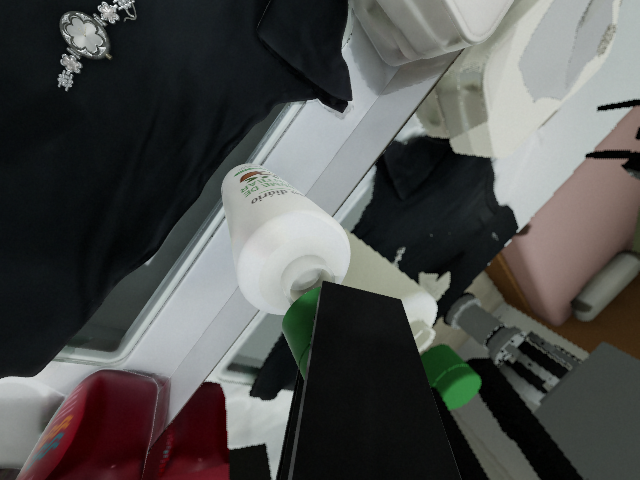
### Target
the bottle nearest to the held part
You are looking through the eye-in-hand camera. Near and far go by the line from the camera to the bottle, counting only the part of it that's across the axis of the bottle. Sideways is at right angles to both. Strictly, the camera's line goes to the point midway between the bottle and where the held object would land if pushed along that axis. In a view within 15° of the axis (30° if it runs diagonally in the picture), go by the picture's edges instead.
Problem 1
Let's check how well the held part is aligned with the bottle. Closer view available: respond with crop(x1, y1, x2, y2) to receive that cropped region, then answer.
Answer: crop(230, 230, 370, 370)
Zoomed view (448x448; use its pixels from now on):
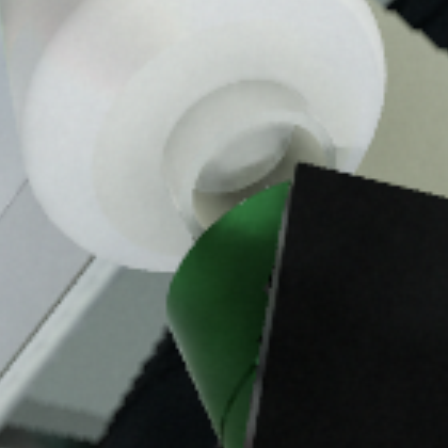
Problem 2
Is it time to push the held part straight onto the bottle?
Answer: No. Swing the held part's rear end 2° to the left and 8° nearer to the camera, pivoting on its leading end. Move the held part 0.0042 m to the right and 0.0006 m nearer to the camera. Then guide it straight on.
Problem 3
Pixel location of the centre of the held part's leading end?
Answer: (275, 265)
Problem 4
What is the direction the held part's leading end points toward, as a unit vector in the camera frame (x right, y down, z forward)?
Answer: [-0.47, -0.50, 0.73]
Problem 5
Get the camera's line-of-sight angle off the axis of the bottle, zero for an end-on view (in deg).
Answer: 43°
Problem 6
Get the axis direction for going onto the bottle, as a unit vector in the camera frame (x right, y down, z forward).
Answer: [-0.39, -0.42, 0.82]
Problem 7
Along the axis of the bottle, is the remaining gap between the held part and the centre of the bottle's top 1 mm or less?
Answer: no
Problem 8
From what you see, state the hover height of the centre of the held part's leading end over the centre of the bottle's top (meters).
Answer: 0.0145 m
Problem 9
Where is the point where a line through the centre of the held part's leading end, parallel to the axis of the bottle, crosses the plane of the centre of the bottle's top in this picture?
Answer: (240, 201)
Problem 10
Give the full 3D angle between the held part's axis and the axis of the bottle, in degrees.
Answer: 8°
